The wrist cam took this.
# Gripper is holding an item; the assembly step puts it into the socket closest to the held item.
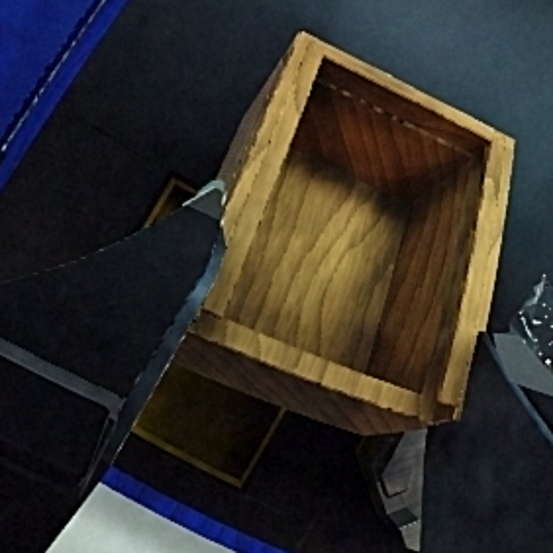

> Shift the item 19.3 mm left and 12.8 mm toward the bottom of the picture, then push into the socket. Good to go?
Not yet. Tilt the item's rear end 15.9° left and 10.6° toward the bottom of the picture, pivoting on its leading end. Roll it 5.7° clockwise, as seen from its rear end. Then make that move, and push it straight in.
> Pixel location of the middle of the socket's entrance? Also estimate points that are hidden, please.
[204, 334]
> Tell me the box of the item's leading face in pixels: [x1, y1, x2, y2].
[139, 117, 425, 436]
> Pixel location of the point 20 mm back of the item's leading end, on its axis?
[343, 243]
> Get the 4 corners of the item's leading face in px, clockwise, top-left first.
[242, 117], [425, 204], [363, 436], [139, 347]
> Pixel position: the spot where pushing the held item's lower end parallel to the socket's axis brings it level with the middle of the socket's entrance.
[292, 277]
